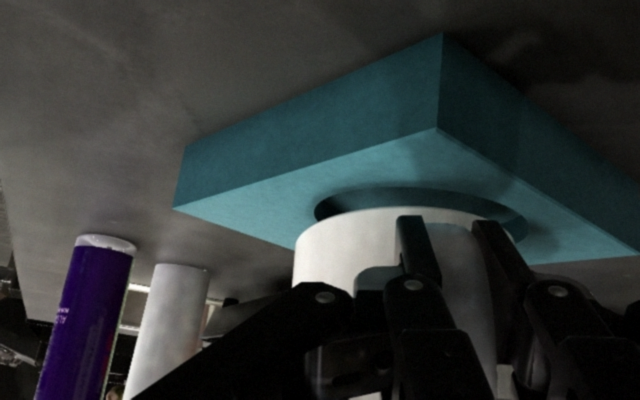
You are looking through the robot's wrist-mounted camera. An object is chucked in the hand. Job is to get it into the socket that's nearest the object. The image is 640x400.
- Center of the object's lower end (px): (402,250)
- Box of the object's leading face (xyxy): [295, 204, 515, 283]
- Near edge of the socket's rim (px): (422,187)
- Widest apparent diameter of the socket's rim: 216 px
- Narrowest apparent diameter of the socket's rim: 65 px
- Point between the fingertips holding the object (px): (443,248)
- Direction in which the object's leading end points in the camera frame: [0.04, -0.90, 0.43]
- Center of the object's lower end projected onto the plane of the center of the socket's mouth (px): (405,219)
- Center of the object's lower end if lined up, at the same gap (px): (416,255)
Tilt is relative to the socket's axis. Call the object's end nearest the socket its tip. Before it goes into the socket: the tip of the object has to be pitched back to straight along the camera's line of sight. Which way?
Toward the lens
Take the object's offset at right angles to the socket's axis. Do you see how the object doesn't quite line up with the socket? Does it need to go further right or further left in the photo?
It needs to go further right.
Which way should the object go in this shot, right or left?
It should go right.
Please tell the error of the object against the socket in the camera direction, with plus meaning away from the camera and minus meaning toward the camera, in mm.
-6.7 mm
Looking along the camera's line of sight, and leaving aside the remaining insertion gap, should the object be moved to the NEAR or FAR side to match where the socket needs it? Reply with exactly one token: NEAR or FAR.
FAR
